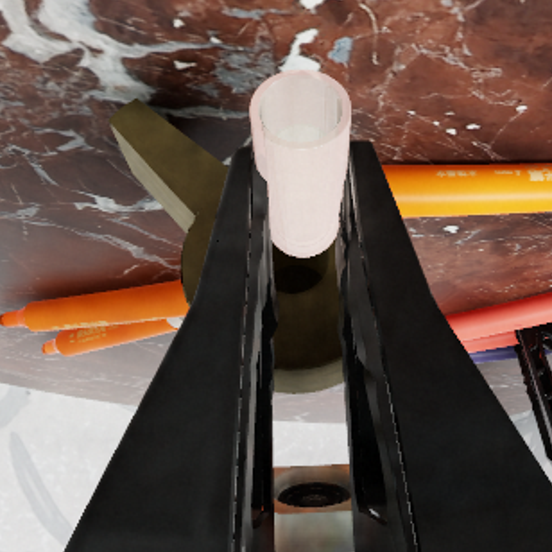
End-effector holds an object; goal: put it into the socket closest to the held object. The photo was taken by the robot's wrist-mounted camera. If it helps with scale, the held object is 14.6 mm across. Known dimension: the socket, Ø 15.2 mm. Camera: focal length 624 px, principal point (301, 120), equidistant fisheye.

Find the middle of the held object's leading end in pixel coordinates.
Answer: (302, 222)
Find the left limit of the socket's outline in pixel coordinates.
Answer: (254, 261)
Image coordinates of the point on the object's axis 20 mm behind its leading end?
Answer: (301, 166)
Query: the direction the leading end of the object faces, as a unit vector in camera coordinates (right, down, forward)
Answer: [0.01, 0.59, 0.81]
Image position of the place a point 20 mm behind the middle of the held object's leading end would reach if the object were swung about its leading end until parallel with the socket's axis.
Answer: (300, 167)
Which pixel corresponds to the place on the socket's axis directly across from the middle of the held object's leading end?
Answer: (289, 230)
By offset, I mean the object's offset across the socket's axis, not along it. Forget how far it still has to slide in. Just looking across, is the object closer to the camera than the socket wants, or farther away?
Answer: farther away
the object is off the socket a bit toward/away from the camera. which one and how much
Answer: away, 1.5 mm
